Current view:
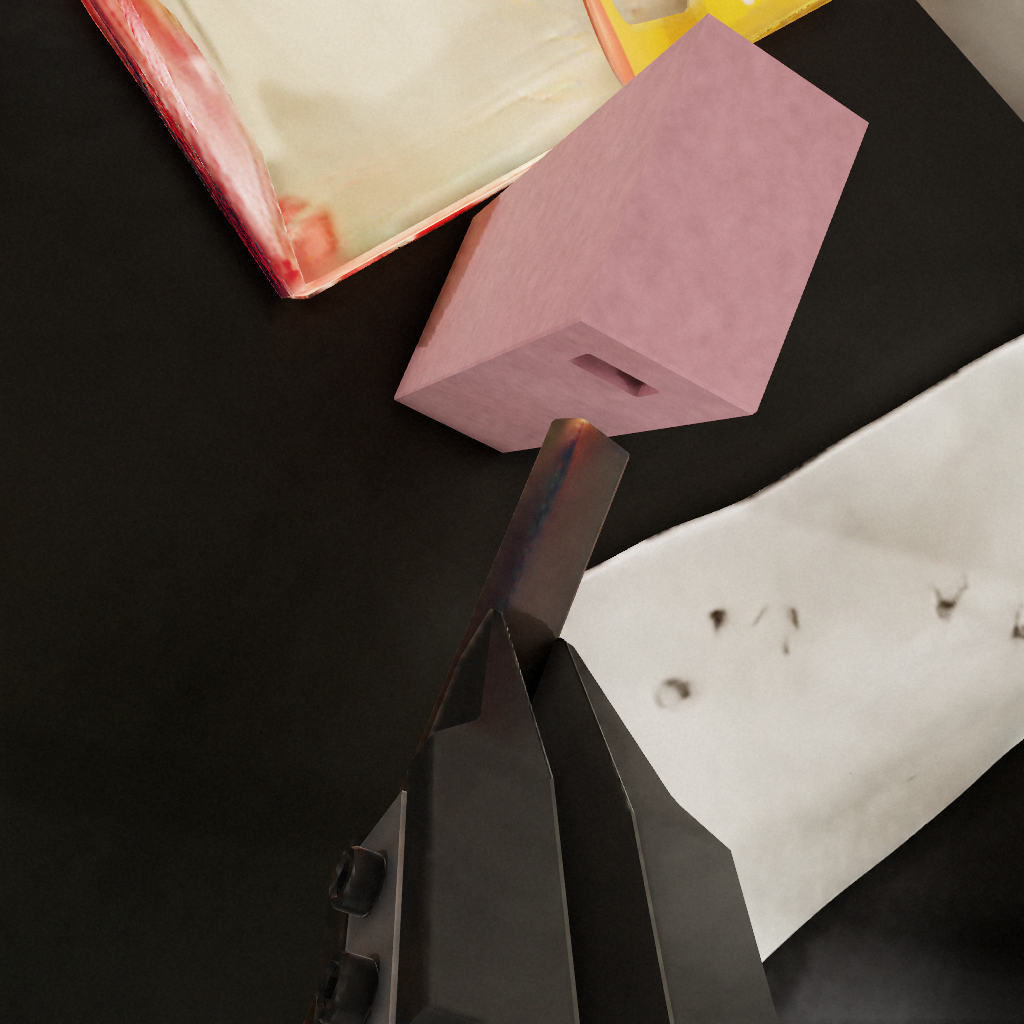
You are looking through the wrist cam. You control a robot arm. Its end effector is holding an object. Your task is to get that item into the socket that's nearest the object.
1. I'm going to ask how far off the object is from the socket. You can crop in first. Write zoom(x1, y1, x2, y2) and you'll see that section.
zoom(380, 300, 770, 690)
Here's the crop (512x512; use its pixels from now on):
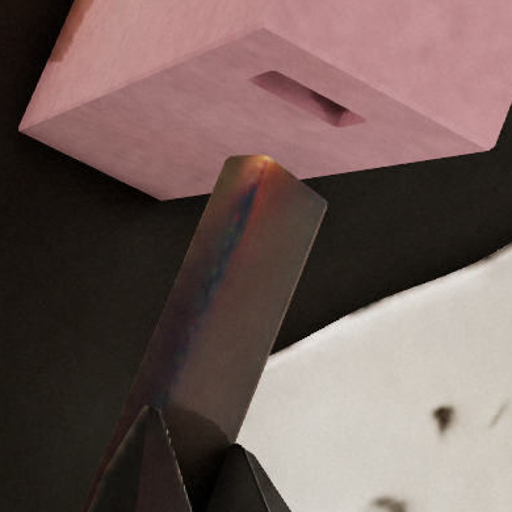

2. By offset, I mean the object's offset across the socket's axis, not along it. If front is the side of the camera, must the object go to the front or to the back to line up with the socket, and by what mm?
To the front, 3 mm.

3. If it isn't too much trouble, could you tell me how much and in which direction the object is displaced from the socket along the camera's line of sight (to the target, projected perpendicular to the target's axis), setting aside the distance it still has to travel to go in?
3 mm away from the camera

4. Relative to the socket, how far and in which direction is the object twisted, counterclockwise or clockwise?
It's twisted 18° clockwise.

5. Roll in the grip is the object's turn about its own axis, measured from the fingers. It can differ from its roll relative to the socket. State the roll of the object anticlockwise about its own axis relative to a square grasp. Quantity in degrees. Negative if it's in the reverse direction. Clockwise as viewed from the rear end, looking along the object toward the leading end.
-18

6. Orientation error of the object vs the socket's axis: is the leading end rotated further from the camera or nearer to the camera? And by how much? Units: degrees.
further, 7°

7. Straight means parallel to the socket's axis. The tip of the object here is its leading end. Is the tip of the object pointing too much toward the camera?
No

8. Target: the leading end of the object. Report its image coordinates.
x=279, y=177

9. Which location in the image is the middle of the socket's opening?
x=307, y=100

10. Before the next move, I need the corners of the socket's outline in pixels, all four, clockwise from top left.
x=245, y=79, x=274, y=69, x=370, y=121, x=337, y=128

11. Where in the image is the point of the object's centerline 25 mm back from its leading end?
x=186, y=408

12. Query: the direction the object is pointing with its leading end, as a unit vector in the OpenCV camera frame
[0.37, -0.90, 0.25]

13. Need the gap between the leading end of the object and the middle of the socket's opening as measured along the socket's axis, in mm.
7 mm

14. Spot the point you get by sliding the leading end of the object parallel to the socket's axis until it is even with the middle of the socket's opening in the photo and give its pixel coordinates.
x=306, y=109

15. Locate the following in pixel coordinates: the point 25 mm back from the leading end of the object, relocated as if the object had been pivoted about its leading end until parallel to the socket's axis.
x=183, y=410
